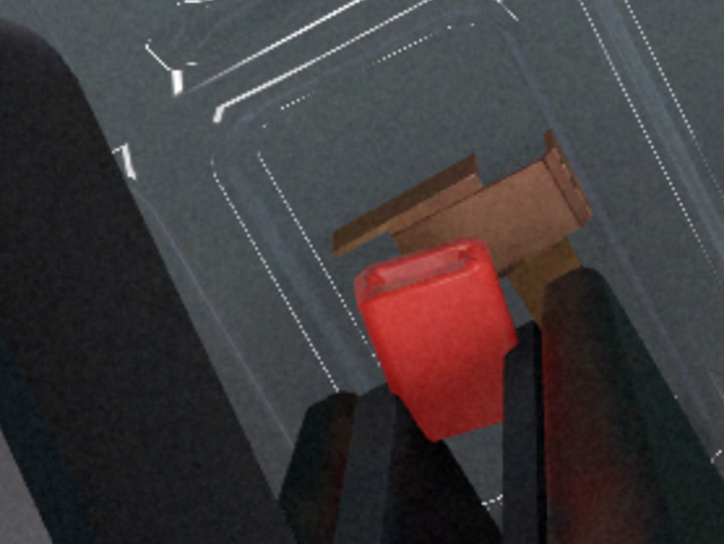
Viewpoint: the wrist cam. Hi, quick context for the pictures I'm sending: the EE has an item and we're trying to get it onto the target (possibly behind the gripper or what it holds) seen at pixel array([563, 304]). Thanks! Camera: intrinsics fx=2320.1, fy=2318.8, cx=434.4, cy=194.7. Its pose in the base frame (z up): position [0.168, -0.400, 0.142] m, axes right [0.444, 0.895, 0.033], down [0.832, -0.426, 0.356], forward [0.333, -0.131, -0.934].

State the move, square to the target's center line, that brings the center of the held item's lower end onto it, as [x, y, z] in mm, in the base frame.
[6.7, 5.7, 0.0]

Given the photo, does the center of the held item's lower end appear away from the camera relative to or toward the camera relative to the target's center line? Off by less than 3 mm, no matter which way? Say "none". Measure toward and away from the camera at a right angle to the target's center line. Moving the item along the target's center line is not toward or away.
toward

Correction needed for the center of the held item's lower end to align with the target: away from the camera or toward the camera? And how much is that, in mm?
away, 5 mm

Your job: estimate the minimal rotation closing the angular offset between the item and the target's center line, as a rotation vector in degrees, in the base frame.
[-1, -11, 0]

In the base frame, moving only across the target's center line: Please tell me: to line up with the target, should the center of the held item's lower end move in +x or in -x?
+x

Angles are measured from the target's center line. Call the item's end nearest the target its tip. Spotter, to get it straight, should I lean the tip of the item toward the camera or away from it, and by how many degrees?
Away from the camera, 10°

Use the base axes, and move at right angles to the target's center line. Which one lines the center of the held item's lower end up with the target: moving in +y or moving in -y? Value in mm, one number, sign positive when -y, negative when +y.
-6

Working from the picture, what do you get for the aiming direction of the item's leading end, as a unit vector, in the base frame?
[-0.18, 0.03, -0.98]

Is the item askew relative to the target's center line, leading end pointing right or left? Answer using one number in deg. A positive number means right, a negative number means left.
-2
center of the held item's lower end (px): (443, 321)
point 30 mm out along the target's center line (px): (611, 533)
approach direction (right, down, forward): [-0.03, -0.36, 0.93]
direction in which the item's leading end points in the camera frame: [-0.09, -0.51, 0.85]
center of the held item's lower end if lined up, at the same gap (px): (577, 371)
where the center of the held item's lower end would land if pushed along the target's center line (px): (438, 256)
